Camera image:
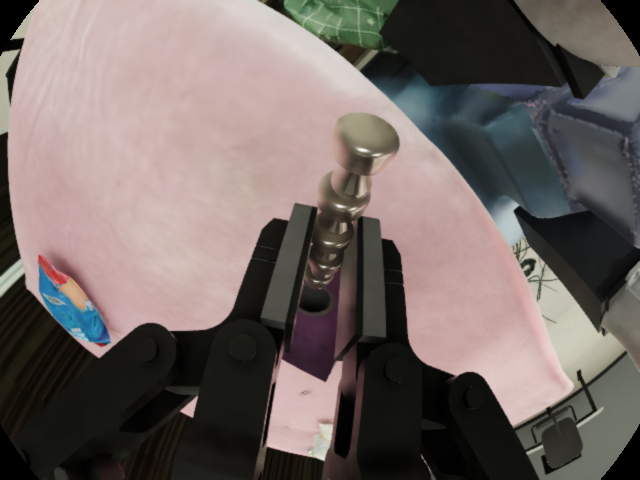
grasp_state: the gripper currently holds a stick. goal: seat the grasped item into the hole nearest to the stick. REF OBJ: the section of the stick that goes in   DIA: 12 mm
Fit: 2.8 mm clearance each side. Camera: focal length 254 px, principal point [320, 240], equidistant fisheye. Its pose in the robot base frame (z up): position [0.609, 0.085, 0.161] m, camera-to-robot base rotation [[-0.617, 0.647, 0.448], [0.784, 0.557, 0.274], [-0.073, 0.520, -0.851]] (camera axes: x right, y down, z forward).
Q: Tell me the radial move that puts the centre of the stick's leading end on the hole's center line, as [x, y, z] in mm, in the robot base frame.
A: [0.0, 0.0, 0.2]
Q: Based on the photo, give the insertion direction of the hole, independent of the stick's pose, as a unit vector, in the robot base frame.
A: [0.88, 0.47, 0.00]
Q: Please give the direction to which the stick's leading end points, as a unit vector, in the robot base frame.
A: [0.75, 0.41, -0.52]
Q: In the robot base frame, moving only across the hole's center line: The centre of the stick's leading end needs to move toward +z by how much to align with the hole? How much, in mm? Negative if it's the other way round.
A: 0.2
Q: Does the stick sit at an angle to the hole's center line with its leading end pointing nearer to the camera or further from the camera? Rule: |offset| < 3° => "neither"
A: Further
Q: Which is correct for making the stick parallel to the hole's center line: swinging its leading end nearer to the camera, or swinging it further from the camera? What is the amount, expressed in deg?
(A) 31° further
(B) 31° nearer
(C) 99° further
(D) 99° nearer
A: B
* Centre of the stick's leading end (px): [315, 281]
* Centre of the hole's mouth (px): [312, 298]
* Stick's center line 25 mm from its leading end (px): [322, 261]
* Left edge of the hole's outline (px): [293, 294]
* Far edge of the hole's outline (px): [315, 285]
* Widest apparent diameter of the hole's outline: 38 px
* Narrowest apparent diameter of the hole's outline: 26 px
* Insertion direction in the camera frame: [-0.17, 0.83, 0.52]
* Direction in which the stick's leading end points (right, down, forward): [-0.11, 0.44, 0.89]
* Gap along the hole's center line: 10.3 mm
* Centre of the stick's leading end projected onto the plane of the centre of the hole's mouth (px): [312, 297]
